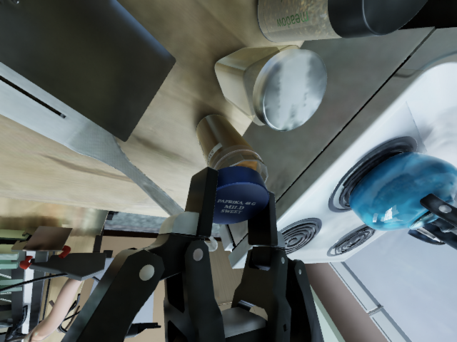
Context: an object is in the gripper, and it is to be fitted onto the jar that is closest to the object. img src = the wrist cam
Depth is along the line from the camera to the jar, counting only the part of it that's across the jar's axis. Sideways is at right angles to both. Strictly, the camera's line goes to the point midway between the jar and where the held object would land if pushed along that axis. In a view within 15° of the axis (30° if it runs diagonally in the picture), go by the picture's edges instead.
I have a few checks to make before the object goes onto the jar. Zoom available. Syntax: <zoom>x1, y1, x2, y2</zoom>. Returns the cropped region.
<zoom>150, 120, 320, 290</zoom>
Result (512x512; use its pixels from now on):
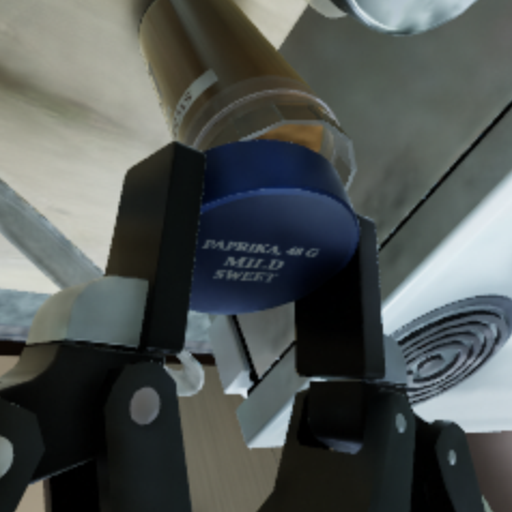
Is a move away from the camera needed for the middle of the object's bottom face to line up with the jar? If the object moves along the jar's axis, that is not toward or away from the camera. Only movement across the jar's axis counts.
Yes
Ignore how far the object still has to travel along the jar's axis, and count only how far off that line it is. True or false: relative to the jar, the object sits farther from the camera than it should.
False
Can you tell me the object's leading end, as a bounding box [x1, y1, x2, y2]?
[141, 138, 342, 271]
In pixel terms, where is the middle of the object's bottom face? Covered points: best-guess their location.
(244, 214)
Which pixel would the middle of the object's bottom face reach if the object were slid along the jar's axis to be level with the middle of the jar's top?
(235, 195)
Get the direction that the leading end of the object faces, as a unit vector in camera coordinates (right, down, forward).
[-0.17, -0.68, 0.72]
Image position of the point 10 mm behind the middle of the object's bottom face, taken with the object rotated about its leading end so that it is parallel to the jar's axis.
(258, 244)
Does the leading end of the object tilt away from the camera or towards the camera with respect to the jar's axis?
Towards
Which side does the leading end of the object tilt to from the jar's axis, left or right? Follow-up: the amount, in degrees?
Right, 9 degrees
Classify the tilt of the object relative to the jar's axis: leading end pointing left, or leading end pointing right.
Right
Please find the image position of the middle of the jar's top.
(282, 187)
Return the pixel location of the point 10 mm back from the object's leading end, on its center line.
(252, 248)
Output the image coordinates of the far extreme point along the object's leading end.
(274, 262)
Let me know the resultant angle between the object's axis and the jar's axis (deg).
9 degrees
